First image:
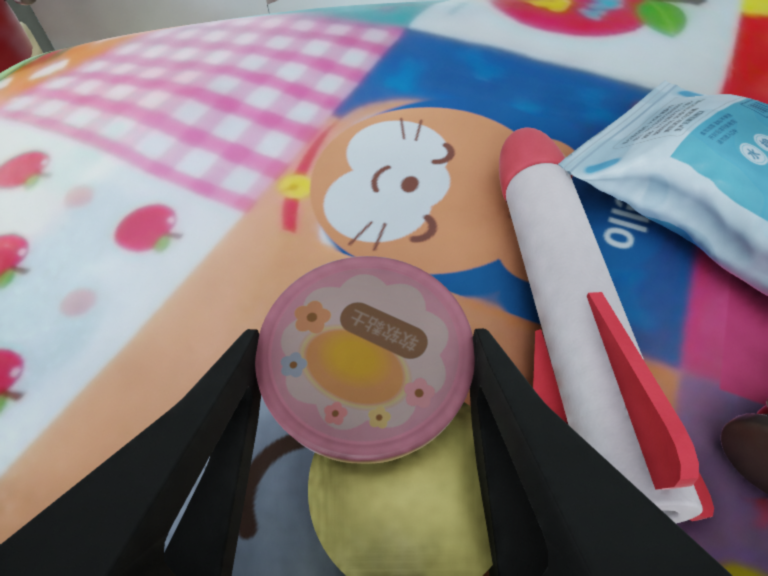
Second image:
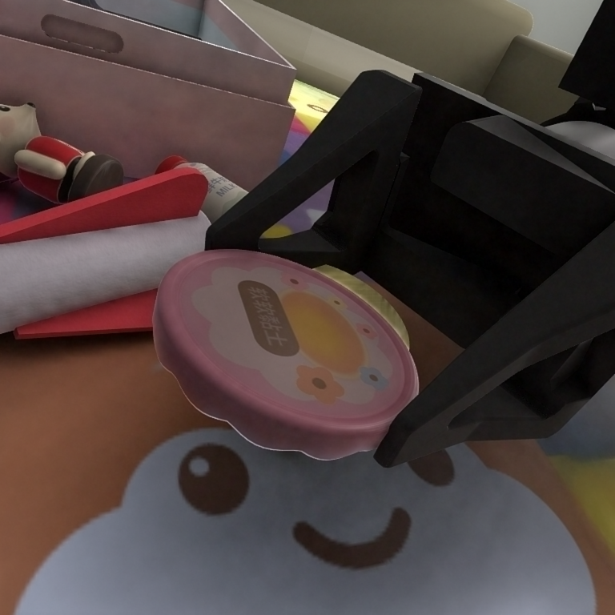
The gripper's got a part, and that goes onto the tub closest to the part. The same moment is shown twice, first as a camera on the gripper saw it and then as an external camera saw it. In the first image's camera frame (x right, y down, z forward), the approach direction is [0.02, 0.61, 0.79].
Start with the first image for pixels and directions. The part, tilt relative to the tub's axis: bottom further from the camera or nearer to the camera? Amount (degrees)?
Further, 7 degrees
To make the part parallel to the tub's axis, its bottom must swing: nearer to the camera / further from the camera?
Nearer
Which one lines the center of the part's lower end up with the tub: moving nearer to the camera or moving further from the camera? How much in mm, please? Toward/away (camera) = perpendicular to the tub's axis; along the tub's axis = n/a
Nearer, 31.2 mm
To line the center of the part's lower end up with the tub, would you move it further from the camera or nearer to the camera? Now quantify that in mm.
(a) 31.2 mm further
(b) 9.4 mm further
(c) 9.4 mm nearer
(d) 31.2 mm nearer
d
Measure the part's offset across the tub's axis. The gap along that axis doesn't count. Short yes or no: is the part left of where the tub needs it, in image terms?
Yes
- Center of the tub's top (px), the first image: (411, 480)
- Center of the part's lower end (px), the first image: (366, 357)
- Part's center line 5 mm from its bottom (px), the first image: (365, 350)
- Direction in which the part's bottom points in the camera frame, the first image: [0.01, 0.51, 0.86]
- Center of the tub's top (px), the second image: (326, 311)
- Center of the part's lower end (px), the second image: (283, 352)
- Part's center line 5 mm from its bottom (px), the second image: (292, 335)
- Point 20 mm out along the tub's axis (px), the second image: (353, 254)
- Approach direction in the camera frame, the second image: [-0.33, 0.75, 0.57]
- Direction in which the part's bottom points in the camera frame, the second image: [-0.40, 0.78, 0.48]
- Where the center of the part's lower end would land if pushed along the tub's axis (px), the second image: (273, 374)
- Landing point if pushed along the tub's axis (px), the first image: (367, 370)
